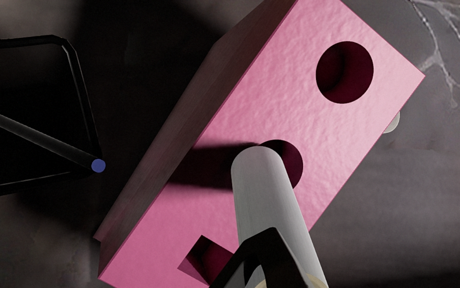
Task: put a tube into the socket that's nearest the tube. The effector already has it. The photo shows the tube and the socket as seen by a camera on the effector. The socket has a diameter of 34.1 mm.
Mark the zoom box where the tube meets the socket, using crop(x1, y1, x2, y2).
crop(200, 120, 360, 280)
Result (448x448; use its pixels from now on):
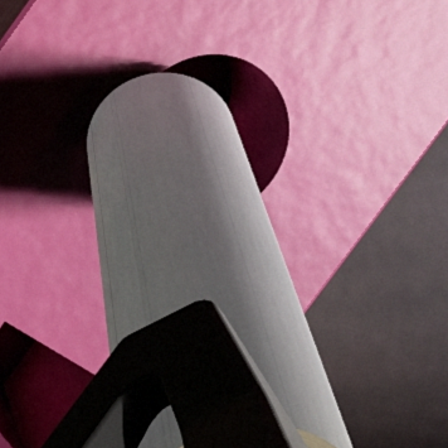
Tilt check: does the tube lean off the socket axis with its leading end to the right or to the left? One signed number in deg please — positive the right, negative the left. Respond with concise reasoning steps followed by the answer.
Leading end at (161, 142)
50 mm back along its center line: (191, 272)
If it were straight, that would be at (243, 237)
The difference has a component of 49.4 px to the left
At about 6.02 px/mm, that's 49.4 / 6.02 = 8.2 mm
Its rear end leans asin(8.2 / 50) = 9° that way, so its leading end points to the right
Answer: 9
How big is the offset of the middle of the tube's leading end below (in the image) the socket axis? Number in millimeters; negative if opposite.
-1.0
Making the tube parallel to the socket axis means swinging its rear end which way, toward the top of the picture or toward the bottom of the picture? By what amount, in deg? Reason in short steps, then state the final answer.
Leading end at (161, 142)
50 mm back along its center line: (191, 272)
If it were straight, that would be at (243, 237)
The difference has a component of 33.3 px toward the bottom of the picture
At about 5.85 px/mm, that's 33.3 / 5.85 = 5.7 mm
Its rear end leans asin(5.7 / 50) = 7° that way, so its leading end points toward the top of the picture
Answer: 7° up
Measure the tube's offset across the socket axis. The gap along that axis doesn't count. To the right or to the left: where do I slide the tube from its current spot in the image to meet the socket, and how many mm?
To the right, 10.7 mm
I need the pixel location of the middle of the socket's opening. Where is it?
(208, 137)
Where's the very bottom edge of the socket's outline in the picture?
(206, 218)
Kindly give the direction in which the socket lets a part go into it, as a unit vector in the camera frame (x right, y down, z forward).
[-0.21, -0.25, 0.95]
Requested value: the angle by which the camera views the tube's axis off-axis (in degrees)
25
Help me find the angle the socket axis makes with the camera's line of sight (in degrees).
25
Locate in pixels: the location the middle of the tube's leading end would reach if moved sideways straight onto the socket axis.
(214, 143)
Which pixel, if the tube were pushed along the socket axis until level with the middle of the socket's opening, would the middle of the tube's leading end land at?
(156, 136)
